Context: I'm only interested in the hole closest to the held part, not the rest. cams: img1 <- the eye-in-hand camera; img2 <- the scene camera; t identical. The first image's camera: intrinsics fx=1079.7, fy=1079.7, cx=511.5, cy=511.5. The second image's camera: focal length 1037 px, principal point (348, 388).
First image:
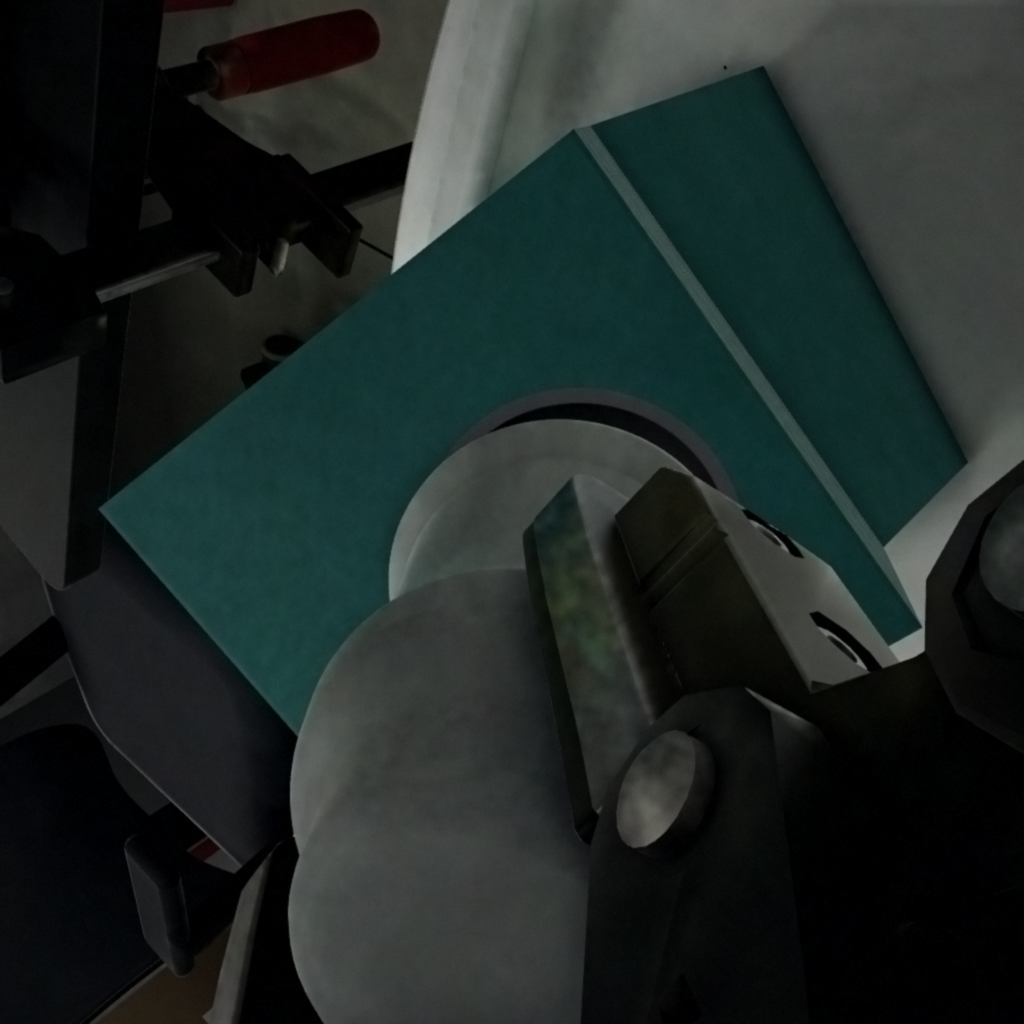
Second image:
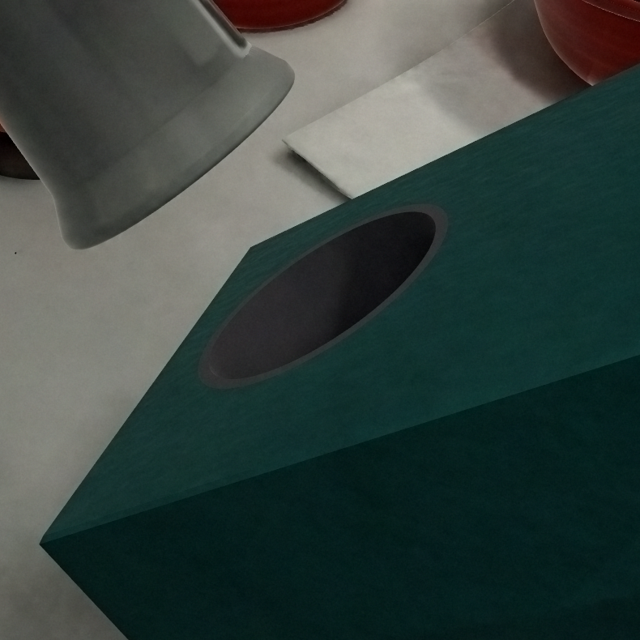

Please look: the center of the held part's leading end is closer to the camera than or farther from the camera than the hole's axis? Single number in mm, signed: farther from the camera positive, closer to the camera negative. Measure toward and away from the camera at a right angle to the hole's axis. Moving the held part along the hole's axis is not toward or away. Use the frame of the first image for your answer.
-6.4
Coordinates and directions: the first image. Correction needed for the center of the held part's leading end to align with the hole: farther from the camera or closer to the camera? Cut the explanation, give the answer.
farther
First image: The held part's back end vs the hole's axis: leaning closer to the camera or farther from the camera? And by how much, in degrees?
3° closer
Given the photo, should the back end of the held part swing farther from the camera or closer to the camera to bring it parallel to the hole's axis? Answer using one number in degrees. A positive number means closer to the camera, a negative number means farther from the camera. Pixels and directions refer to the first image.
-3
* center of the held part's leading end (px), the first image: (563, 588)
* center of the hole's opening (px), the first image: (580, 544)
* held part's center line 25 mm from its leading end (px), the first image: (543, 674)
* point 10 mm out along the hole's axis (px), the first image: (575, 569)
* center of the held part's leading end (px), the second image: (183, 161)
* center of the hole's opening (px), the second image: (319, 291)
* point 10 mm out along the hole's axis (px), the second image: (287, 244)
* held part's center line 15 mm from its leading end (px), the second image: (120, 81)
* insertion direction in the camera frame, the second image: [0.53, 0.75, 0.40]
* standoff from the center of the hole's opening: 31.2 mm
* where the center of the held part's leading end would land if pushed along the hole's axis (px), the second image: (291, 315)
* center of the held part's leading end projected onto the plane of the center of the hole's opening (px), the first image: (581, 505)
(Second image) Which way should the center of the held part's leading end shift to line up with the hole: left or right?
right
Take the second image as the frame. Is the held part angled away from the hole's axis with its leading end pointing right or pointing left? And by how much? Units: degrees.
3° right
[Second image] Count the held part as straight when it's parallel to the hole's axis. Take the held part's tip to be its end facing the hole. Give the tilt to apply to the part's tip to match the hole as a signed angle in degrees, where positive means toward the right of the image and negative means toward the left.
-3°
